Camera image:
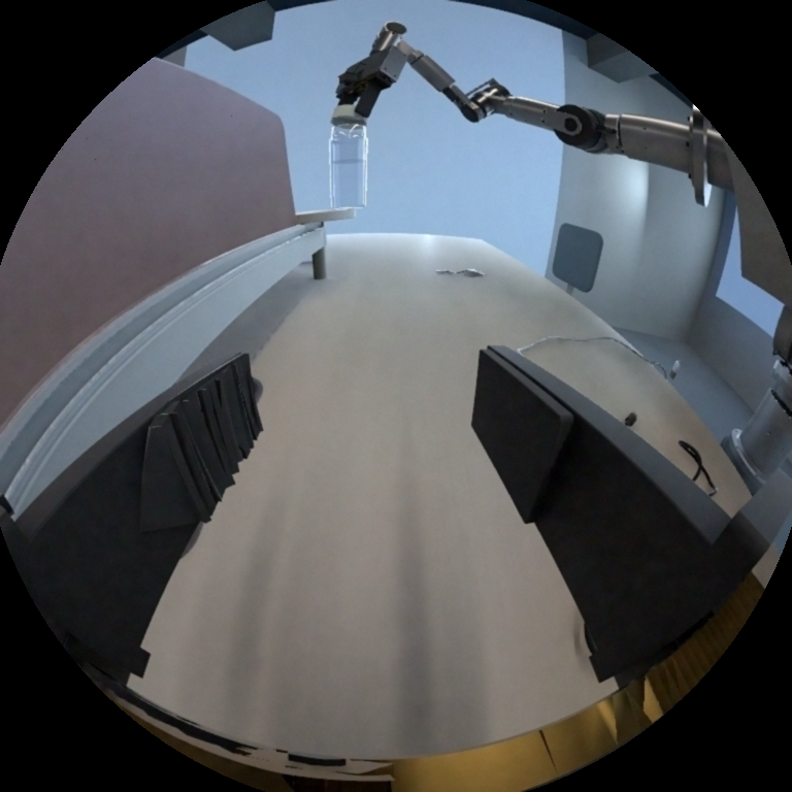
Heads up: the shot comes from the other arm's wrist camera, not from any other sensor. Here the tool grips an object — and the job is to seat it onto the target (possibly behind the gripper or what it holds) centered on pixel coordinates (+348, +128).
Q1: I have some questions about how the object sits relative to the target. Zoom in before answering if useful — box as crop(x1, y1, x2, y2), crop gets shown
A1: crop(290, 70, 400, 180)
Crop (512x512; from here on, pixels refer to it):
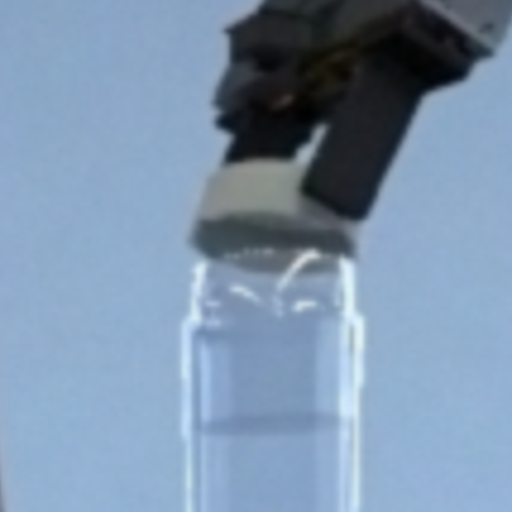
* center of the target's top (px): (274, 269)
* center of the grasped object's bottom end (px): (273, 245)
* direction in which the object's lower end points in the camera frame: [-0.17, 0.87, 0.46]
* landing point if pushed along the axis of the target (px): (273, 269)

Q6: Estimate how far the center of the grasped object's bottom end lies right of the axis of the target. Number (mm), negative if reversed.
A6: -0.4

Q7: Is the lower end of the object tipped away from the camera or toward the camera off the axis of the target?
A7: toward
